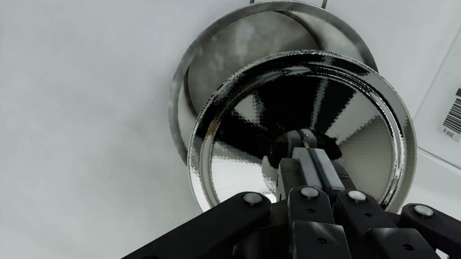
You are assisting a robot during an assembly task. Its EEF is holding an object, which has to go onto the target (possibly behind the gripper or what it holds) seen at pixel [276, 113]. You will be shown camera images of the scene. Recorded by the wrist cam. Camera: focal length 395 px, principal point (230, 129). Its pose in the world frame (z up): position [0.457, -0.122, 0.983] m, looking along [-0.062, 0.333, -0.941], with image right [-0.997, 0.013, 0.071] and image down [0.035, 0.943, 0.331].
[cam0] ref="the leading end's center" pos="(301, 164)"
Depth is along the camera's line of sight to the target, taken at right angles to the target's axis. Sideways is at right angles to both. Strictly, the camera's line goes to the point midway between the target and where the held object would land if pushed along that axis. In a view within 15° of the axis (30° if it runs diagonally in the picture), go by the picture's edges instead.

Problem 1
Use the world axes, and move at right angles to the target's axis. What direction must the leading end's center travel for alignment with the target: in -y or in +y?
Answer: -y
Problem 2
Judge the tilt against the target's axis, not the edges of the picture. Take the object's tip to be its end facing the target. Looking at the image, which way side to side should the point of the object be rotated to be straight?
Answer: Left
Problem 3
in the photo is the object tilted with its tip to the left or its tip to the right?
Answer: right
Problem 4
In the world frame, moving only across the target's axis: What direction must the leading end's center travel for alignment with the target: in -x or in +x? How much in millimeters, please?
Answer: +x, 10 mm
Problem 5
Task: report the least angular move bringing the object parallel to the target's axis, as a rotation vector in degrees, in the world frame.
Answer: [-2, -4, 0]
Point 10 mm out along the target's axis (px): (280, 119)
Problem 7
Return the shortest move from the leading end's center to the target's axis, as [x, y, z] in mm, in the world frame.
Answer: [9.6, -21.2, 0.0]
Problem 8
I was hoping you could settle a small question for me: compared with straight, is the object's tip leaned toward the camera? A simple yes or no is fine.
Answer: No
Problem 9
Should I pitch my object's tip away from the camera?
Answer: No.
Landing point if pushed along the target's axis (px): (295, 155)
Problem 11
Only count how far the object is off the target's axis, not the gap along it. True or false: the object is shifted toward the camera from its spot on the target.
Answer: False
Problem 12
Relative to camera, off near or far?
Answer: Far
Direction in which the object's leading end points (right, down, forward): [0.01, -0.29, 0.96]
